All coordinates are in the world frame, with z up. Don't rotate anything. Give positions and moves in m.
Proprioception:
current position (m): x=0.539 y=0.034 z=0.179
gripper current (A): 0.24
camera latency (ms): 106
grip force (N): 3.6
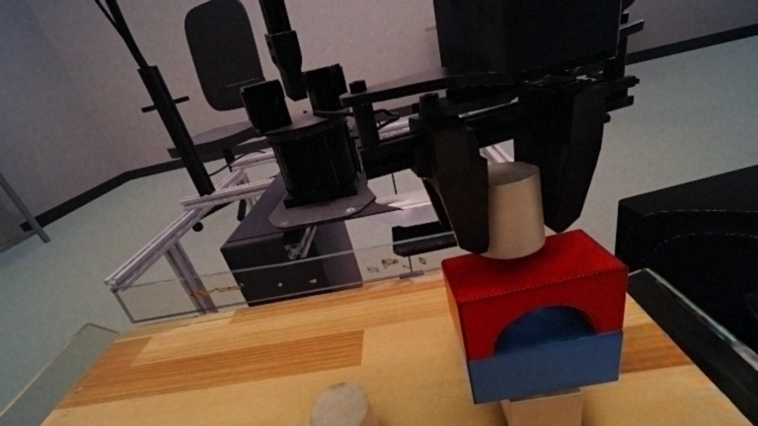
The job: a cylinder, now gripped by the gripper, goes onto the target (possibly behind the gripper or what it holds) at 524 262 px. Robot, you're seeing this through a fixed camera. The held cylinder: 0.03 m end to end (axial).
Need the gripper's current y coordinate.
0.034 m
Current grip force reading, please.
3.6 N
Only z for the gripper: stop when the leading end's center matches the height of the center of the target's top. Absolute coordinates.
x=0.539 y=0.034 z=0.175
